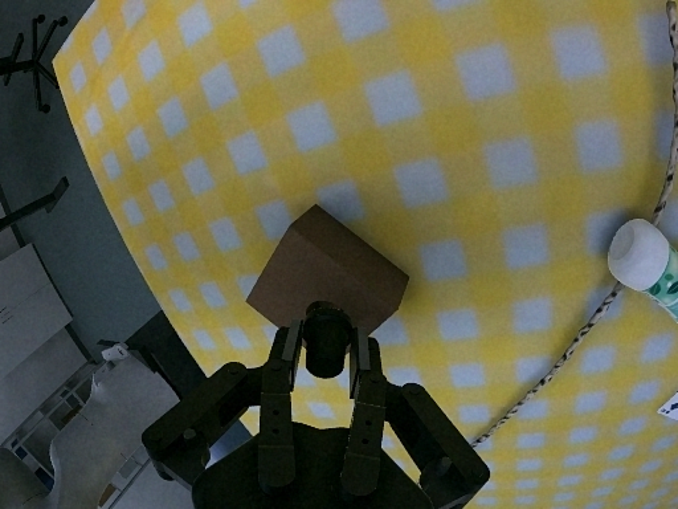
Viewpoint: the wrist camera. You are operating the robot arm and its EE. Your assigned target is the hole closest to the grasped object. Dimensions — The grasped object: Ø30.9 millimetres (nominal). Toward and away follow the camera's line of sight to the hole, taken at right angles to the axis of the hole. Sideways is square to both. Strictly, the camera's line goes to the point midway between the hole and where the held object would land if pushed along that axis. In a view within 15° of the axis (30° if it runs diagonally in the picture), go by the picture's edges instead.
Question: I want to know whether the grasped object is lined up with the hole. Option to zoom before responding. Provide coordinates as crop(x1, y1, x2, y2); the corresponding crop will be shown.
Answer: crop(230, 230, 390, 390)
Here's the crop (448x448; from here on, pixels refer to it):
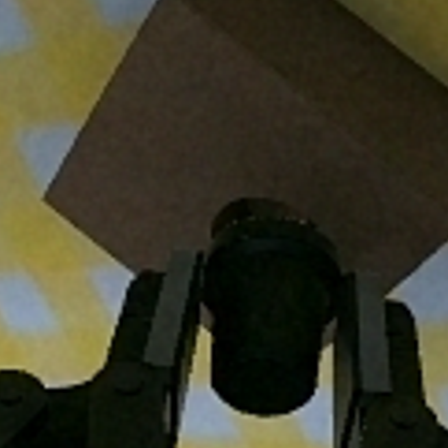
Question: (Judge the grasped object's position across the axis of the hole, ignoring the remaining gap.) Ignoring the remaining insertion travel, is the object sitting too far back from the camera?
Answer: No.
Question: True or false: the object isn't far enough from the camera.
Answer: True
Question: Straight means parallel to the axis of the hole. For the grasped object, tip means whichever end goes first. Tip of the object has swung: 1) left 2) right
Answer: 1
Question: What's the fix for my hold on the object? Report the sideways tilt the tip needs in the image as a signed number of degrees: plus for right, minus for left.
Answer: 17°
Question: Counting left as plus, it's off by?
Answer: -2.3 mm
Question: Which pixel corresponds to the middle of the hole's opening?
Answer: x=271, y=252
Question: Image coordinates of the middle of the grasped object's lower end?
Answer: x=273, y=269
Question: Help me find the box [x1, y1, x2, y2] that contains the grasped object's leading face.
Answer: [201, 213, 346, 320]
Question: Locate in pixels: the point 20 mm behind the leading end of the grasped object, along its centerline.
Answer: x=266, y=338
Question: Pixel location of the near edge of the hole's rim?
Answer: x=297, y=210
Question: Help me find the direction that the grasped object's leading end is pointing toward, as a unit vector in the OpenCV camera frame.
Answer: [0.04, -0.51, 0.86]
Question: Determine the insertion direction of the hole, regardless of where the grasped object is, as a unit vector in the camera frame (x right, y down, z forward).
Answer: [0.35, -0.46, 0.81]
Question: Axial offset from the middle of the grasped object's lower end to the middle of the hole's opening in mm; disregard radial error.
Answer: 18.9 mm
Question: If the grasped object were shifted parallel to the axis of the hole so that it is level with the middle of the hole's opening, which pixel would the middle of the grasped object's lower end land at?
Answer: x=304, y=218
